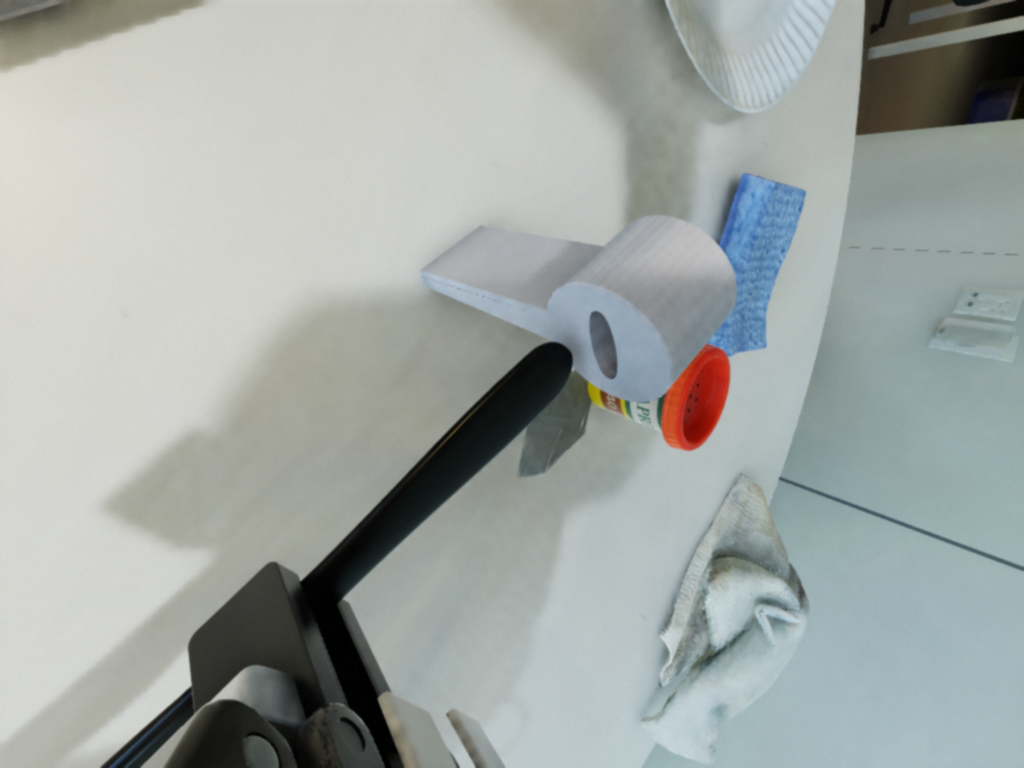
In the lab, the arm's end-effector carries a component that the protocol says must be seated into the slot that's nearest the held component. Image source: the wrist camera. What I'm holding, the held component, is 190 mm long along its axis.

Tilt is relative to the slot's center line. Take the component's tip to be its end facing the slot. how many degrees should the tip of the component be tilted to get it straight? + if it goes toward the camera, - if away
-9°
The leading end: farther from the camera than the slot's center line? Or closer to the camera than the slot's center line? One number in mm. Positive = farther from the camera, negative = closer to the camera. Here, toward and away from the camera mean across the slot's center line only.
3.9
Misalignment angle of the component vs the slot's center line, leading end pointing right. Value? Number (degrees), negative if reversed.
1
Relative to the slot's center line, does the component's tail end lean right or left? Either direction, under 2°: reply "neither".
neither
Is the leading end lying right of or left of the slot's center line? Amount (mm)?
left, 5.3 mm
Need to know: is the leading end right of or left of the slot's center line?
left
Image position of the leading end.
(569, 352)
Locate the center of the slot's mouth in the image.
(603, 347)
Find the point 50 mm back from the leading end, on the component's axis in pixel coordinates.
(422, 492)
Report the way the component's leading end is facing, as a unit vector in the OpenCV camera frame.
[0.71, -0.67, 0.24]
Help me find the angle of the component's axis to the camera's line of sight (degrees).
68°
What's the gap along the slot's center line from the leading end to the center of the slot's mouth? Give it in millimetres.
5.8 mm
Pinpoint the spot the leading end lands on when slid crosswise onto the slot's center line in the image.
(589, 361)
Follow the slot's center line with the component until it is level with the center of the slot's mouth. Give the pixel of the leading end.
(582, 338)
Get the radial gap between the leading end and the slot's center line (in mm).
6.6 mm
